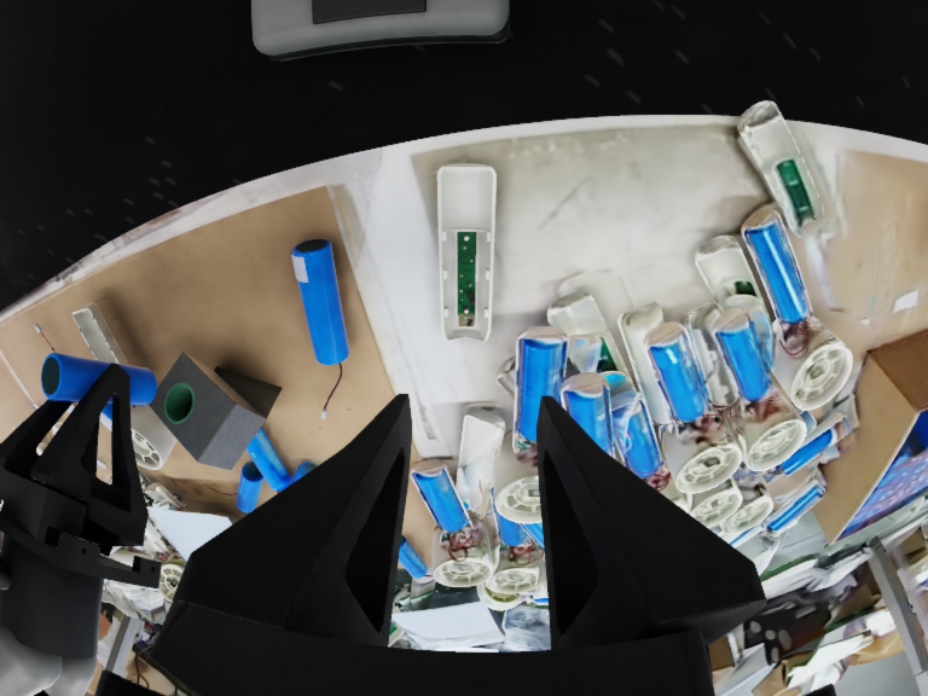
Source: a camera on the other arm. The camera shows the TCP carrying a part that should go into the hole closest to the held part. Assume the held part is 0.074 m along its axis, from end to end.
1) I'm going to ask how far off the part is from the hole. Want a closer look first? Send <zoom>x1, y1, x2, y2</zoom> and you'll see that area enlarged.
<zoom>40, 230, 250, 440</zoom>
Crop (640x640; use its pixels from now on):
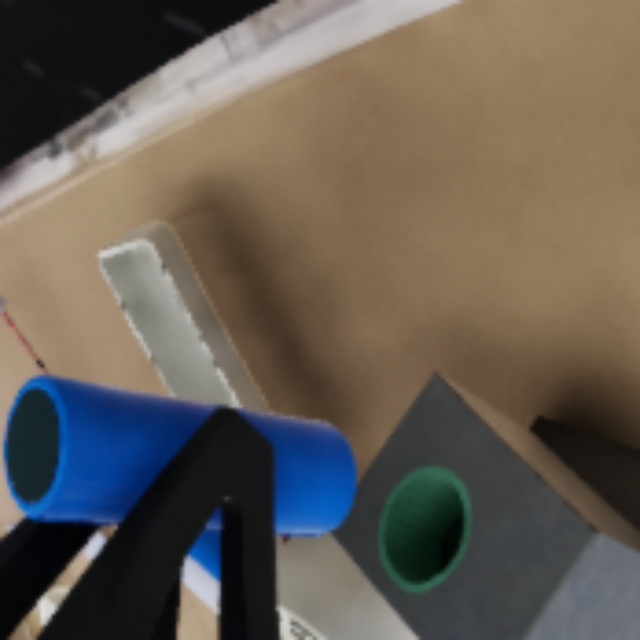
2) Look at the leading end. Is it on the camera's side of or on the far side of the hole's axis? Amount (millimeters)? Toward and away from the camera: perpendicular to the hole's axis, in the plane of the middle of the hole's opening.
8 mm to the far side
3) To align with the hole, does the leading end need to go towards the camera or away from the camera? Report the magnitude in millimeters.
8 mm towards
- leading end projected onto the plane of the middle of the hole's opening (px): [400, 516]
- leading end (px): [322, 479]
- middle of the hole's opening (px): [423, 528]
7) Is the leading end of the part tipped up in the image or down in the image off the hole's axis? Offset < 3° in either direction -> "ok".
up
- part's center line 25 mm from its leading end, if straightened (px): [240, 439]
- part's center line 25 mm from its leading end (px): [236, 470]
